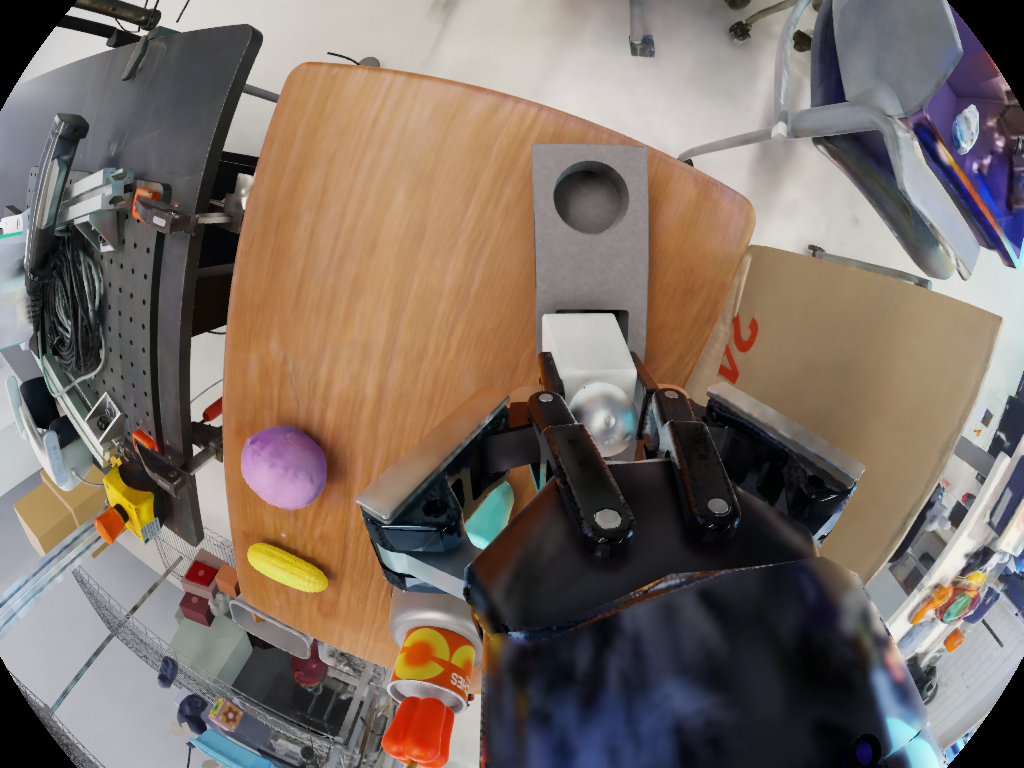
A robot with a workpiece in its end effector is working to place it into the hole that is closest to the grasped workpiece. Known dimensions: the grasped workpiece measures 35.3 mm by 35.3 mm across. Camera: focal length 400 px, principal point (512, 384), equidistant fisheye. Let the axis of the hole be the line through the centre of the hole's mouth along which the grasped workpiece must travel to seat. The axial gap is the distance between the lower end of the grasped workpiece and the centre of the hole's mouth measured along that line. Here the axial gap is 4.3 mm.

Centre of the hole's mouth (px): (591, 345)
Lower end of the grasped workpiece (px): (577, 346)
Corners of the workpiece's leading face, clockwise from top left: (542, 313), (614, 312), (609, 376), (542, 378)
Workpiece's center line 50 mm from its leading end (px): (594, 397)
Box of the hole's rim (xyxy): [555, 309, 628, 380]
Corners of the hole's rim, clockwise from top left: (555, 309), (628, 309), (625, 380), (555, 380)
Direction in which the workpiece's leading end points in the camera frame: [0.01, -0.48, 0.88]
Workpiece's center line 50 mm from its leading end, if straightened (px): (587, 378)
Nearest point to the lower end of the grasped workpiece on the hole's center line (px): (592, 347)

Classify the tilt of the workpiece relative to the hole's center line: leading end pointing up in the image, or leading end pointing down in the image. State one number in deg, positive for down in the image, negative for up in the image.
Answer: -9

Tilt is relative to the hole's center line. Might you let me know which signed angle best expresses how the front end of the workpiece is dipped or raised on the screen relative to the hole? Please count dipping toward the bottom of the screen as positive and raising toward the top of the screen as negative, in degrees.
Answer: -9°

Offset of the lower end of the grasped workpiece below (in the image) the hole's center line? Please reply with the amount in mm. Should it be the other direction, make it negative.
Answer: -0.4

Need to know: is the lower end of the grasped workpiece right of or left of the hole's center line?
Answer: Left

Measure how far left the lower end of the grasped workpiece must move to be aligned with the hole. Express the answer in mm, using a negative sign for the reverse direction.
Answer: -7.7

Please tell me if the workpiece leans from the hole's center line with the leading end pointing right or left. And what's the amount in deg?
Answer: Left, 4°

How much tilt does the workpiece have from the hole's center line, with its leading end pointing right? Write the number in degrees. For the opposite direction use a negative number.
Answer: -4
